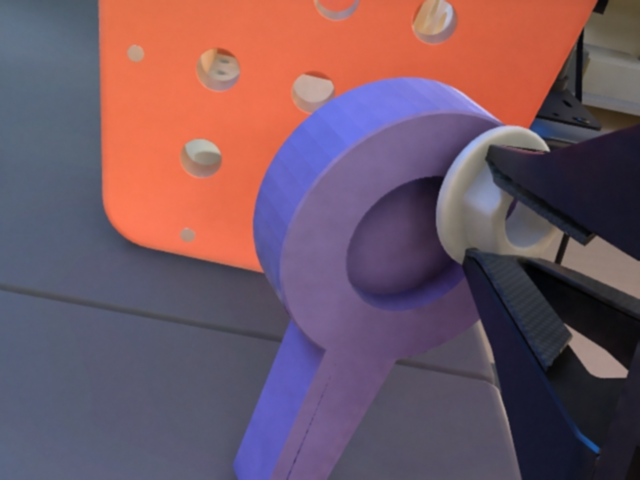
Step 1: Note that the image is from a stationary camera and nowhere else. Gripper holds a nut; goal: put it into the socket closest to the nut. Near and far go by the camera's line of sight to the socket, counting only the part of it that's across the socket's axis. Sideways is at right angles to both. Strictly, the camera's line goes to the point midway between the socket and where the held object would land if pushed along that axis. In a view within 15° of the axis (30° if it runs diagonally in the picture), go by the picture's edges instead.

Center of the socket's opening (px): (418, 246)
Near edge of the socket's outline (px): (373, 204)
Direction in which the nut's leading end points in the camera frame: [-0.52, -0.35, 0.78]
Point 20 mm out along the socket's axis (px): (459, 293)
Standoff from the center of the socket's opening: 6.8 mm
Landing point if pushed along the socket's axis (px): (477, 183)
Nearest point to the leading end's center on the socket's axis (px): (431, 261)
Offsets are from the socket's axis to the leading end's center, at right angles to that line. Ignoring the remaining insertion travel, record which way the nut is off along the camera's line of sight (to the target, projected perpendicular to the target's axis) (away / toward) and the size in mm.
Toward, 1.2 mm
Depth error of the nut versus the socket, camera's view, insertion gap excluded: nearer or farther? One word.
nearer
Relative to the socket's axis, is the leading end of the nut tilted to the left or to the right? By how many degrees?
Left, 12.4°
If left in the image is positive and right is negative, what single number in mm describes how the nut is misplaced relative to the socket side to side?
-19.9 mm
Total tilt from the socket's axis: 12.5°
